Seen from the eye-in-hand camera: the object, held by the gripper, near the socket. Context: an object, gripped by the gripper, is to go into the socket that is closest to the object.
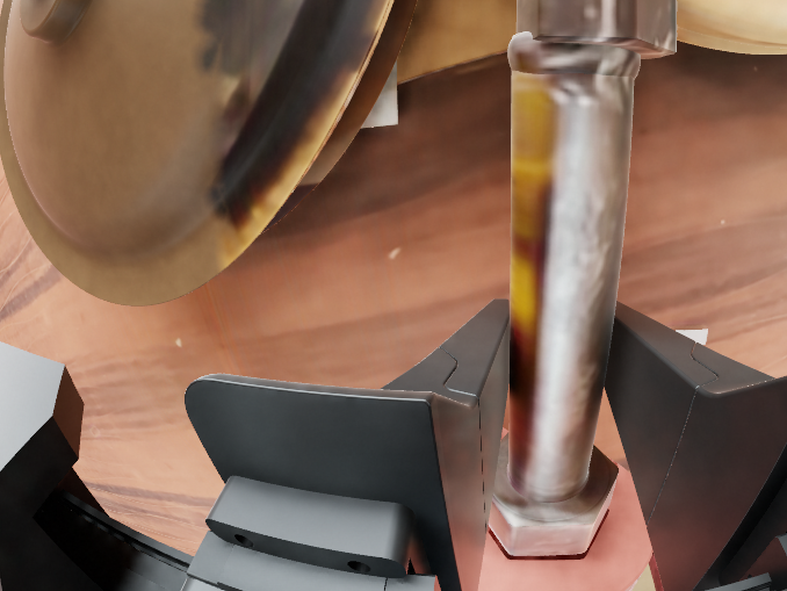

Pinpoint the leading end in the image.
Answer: [543, 507]

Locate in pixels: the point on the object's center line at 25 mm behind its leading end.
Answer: [549, 459]

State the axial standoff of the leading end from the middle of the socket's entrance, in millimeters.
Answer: 2.2

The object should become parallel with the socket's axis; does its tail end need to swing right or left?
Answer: right

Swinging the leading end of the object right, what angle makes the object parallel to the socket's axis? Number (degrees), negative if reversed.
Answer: -3

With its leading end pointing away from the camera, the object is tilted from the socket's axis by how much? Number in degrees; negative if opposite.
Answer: 4

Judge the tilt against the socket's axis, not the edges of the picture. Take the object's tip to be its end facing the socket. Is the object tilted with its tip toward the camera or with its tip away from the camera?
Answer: It's tilted 4° with its tip away from the camera.
